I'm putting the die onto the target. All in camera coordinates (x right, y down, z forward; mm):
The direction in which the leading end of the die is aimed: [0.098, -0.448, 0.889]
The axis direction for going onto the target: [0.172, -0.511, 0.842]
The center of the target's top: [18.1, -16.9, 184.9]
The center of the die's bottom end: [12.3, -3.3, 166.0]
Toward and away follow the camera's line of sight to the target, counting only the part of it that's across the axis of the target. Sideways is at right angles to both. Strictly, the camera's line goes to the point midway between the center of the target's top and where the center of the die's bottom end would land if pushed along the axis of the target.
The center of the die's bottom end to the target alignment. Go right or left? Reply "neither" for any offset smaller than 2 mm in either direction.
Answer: neither
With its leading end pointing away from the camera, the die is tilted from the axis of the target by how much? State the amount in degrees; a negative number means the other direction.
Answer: 5
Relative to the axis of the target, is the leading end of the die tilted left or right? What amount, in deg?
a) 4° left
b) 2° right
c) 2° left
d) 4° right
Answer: a
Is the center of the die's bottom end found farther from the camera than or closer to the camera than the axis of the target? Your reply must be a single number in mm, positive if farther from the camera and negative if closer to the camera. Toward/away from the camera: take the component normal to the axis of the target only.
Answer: 2.0
